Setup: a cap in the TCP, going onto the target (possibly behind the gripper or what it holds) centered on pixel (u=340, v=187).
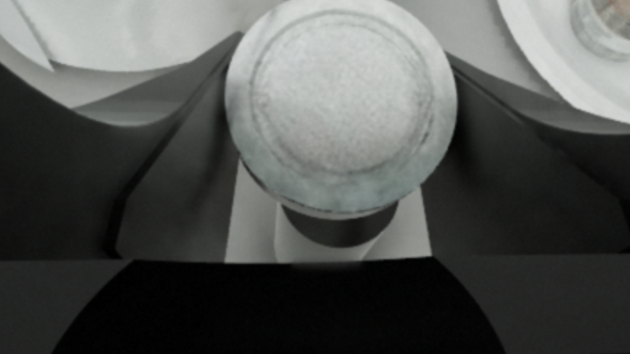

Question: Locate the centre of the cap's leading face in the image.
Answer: [337, 114]
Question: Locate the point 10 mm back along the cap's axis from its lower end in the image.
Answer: [342, 99]
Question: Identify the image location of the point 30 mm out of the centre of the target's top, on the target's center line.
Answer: [352, 154]
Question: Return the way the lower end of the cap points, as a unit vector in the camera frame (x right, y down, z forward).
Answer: [-0.14, 0.25, 0.96]
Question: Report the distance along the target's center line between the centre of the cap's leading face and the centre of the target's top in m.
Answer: 0.0791 m
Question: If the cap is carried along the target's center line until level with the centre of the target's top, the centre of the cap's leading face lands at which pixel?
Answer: [309, 218]
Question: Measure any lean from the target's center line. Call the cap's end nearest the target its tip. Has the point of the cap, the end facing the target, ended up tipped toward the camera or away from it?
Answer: Away from it
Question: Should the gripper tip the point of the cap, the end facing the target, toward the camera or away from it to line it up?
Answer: Toward the camera
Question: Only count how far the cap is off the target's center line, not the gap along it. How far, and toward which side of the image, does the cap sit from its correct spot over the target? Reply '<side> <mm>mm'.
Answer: left 6.2mm
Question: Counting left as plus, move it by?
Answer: -6.2 mm
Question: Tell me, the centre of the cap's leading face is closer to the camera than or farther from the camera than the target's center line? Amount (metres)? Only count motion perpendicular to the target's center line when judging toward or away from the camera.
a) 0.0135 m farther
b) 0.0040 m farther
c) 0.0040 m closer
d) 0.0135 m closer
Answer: d
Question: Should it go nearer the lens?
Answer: No
